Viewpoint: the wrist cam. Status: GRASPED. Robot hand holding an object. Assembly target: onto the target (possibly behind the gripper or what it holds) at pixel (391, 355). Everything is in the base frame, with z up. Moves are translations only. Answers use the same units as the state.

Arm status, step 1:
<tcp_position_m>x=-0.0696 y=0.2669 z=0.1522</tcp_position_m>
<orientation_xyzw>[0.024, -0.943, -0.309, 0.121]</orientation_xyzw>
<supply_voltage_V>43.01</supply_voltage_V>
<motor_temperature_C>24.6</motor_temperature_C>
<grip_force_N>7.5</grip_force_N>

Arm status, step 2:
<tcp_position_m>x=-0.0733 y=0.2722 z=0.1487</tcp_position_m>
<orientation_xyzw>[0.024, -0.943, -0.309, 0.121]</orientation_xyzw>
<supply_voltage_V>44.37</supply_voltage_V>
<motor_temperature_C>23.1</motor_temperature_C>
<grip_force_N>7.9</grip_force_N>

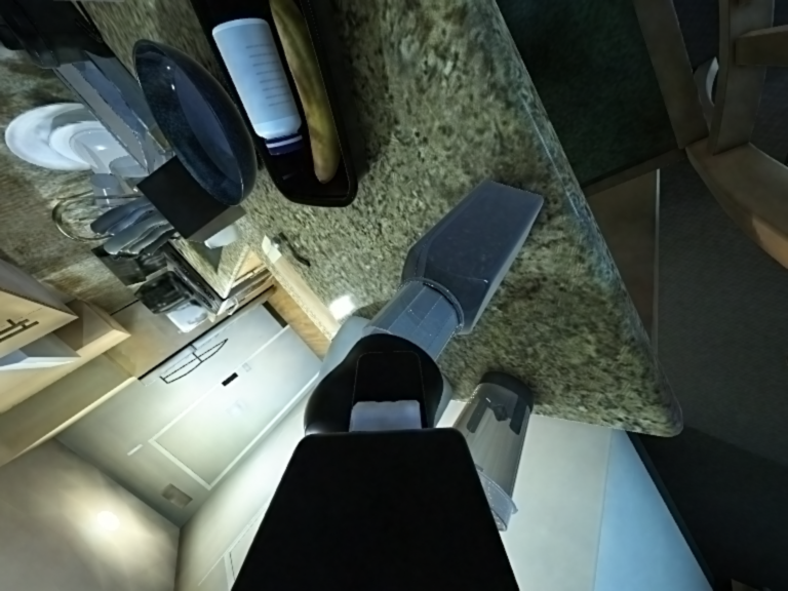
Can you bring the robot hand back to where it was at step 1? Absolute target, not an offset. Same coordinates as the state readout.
x=-0.0696 y=0.2669 z=0.1522
